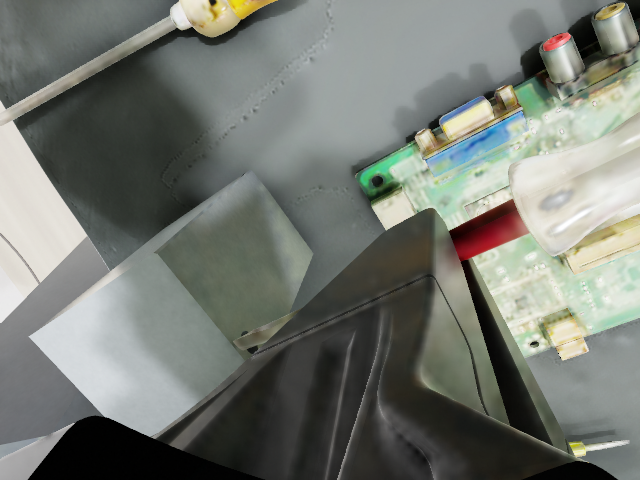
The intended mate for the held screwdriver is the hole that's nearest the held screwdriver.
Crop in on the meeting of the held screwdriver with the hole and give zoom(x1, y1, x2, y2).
zoom(190, 300, 290, 400)
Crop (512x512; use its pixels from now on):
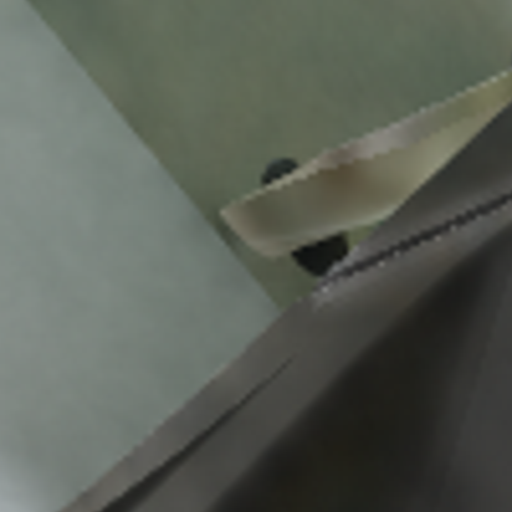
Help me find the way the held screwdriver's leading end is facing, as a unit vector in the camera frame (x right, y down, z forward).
[-0.75, 0.41, 0.52]
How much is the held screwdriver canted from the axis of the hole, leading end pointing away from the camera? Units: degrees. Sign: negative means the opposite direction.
11
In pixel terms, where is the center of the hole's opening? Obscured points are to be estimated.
(305, 218)
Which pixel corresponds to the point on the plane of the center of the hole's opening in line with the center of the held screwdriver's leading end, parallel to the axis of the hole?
(234, 240)
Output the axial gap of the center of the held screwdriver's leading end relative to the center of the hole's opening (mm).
0.6 mm
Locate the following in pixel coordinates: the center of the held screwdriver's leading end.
(245, 235)
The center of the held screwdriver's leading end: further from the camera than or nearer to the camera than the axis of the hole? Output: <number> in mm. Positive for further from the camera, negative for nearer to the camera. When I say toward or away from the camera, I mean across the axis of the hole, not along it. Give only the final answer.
-5.8
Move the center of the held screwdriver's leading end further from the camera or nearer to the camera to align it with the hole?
Further
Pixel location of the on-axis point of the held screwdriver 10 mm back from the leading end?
(406, 163)
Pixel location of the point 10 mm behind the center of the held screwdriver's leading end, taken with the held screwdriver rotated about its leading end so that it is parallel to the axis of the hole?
(425, 139)
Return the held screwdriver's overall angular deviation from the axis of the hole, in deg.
12 degrees
